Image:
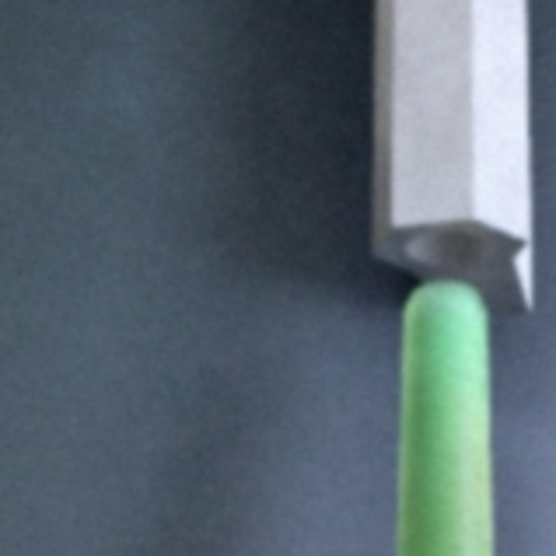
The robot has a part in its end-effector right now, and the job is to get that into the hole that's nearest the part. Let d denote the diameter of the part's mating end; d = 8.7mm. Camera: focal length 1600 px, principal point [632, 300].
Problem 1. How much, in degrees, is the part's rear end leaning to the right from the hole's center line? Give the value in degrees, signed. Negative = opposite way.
0
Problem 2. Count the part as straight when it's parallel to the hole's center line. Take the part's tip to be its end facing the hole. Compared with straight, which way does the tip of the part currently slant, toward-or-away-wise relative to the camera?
Away from the camera
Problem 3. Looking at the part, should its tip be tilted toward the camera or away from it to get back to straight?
toward
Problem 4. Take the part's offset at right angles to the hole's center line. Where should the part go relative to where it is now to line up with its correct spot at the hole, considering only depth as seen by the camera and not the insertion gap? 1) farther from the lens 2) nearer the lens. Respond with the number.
1
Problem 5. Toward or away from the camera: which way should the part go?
Away from the camera
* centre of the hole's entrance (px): [451, 249]
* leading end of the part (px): [445, 293]
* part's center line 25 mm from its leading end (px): [444, 528]
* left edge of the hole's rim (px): [405, 249]
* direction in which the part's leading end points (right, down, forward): [-0.06, -0.86, 0.51]
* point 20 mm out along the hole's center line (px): [451, 437]
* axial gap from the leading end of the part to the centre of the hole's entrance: 0.006 m
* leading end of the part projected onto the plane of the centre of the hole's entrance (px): [445, 237]
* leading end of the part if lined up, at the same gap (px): [451, 305]
